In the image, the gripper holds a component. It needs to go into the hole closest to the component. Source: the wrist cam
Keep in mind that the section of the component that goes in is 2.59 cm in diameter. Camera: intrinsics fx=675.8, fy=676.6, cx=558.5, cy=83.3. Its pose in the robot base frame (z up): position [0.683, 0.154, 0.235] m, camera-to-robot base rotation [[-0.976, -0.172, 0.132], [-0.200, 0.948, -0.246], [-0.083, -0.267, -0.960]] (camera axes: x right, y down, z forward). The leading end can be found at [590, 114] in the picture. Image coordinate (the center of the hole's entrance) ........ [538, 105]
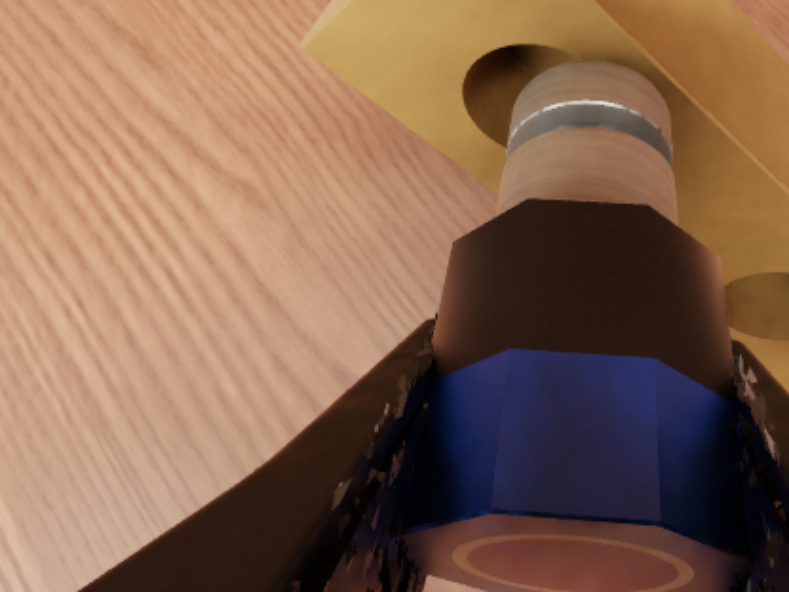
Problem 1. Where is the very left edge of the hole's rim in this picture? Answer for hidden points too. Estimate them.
[462, 87]

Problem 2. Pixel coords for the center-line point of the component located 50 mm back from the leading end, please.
[577, 430]

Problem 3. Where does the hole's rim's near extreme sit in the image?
[549, 46]

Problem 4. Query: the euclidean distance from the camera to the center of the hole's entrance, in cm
11.7 cm

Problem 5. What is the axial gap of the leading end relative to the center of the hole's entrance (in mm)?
2.4 mm

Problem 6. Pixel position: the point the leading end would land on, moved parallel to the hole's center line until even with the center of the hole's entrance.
[592, 104]

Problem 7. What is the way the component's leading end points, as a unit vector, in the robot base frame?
[0.15, -0.84, -0.52]

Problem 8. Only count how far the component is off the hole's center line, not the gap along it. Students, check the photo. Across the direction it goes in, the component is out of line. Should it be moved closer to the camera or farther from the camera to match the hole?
Farther

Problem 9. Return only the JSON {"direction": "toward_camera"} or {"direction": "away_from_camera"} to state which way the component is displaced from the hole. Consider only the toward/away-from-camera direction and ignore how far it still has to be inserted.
{"direction": "toward_camera"}

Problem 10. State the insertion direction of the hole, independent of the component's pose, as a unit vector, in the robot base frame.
[0.05, -0.84, -0.54]

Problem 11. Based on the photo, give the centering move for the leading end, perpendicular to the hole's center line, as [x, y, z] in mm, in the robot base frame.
[9.3, 1.5, -1.5]

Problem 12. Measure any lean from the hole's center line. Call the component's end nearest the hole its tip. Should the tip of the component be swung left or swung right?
It should be swung right.
